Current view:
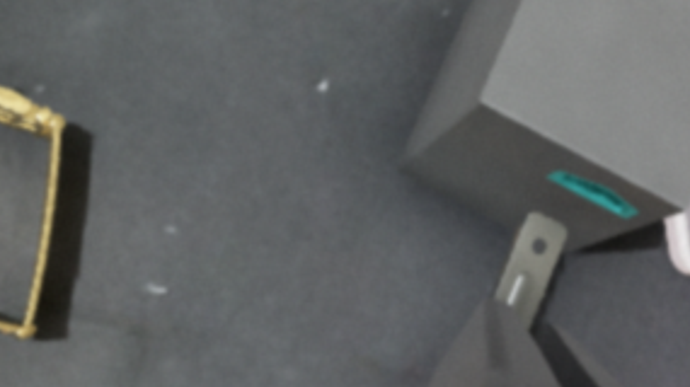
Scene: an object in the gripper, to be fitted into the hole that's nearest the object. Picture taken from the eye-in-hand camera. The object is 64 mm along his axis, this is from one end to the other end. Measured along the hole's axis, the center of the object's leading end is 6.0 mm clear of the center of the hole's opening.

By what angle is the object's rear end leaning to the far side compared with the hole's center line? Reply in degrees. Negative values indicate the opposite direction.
8
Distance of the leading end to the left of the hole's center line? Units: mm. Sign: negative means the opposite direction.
4.8
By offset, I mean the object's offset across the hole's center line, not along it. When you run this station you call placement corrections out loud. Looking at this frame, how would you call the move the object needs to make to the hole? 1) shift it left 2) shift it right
2
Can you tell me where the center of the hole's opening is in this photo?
[596, 193]
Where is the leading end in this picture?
[548, 218]
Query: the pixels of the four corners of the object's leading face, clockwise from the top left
[526, 207], [530, 207], [570, 228], [566, 228]
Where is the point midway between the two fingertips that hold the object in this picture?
[501, 347]
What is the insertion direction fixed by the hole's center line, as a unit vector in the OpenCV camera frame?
[0.38, -0.87, 0.31]
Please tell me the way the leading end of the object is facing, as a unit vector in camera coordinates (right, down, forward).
[0.38, -0.91, 0.18]
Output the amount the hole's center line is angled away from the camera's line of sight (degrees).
69°
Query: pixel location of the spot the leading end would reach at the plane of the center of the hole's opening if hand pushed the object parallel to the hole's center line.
[563, 180]
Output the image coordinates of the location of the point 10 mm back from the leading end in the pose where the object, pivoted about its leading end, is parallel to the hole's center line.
[522, 283]
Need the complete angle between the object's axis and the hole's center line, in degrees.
8°
